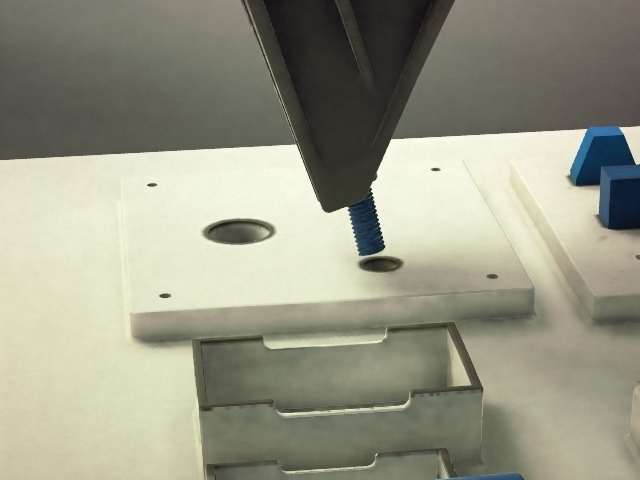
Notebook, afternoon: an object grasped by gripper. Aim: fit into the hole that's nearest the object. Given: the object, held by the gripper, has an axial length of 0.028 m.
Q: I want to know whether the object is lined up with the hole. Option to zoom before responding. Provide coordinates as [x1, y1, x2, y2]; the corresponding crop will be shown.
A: [320, 180, 430, 290]
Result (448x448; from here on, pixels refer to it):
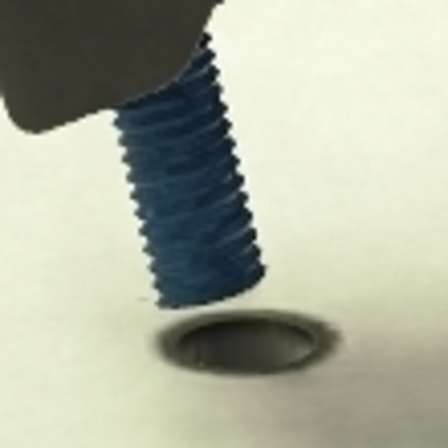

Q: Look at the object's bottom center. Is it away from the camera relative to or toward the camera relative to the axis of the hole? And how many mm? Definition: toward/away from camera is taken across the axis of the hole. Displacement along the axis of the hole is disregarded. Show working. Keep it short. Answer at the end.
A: Bottom at (212, 292), hole at (246, 342)
Gap along the axis ≈ 4.1 mm
Pushed straight in, it lands at (213, 347)
Its miss has a component of 4.1 px toward the camera
Scale that way ≈ 5.45 px/mm
Offset = 4.1 / 5.45 = 0.8 mm
Answer: Toward, 0.8 mm

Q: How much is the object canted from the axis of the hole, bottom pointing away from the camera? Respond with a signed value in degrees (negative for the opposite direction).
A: -9

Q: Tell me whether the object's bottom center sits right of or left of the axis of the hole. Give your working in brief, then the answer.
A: Bottom at (212, 292), hole at (246, 342)
Gap along the axis ≈ 4.1 mm
Pushed straight in, it lands at (213, 347)
Its miss has a component of 33.6 px left
Scale that way ≈ 14.45 px/mm
Offset = 33.6 / 14.45 = 2.3 mm
Answer: Left

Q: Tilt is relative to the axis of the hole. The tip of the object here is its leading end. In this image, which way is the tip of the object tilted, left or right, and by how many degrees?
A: Right, 12 degrees

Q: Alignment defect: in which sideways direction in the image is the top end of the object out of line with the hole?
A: Left
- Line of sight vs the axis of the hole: 68°
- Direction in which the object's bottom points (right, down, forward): [0.22, 0.95, 0.20]
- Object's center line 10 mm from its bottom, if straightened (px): (211, 156)
